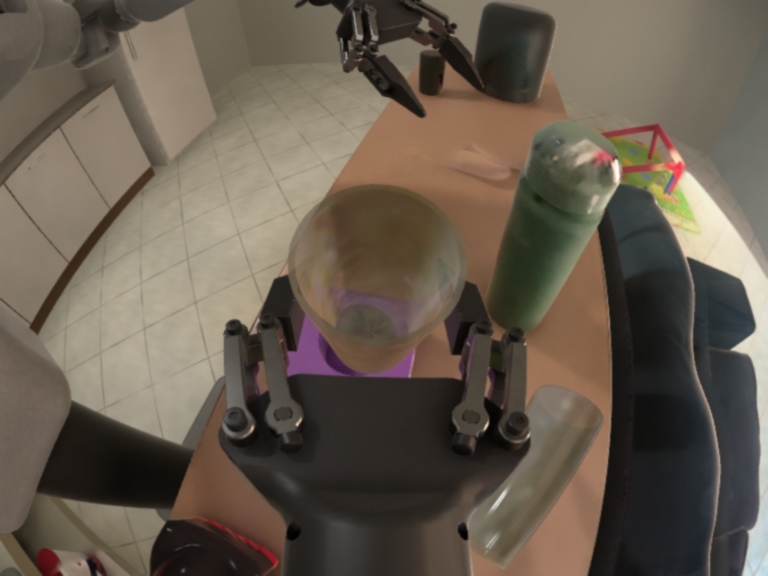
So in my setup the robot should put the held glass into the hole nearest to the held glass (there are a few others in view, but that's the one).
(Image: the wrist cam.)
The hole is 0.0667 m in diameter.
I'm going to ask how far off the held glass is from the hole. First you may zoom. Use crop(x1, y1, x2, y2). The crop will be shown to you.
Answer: crop(200, 90, 550, 440)
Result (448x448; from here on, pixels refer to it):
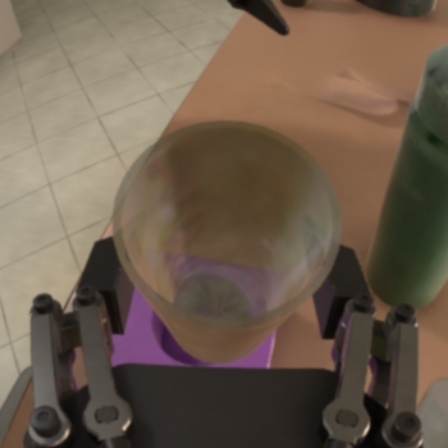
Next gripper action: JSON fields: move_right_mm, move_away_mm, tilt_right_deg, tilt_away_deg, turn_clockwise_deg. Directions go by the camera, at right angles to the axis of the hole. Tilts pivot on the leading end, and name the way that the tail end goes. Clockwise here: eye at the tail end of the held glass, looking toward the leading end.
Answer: {"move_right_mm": -11.5, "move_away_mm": 8.8, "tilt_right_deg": -2, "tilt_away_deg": 14, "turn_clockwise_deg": 0}
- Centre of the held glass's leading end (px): [219, 312]
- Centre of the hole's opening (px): [201, 317]
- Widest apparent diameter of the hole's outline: 102 px
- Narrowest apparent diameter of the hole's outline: 91 px
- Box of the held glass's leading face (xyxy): [168, 264, 270, 363]
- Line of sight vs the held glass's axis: 13 deg
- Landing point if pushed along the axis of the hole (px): [221, 326]
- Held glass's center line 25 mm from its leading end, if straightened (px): [216, 293]
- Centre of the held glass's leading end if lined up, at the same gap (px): [198, 303]
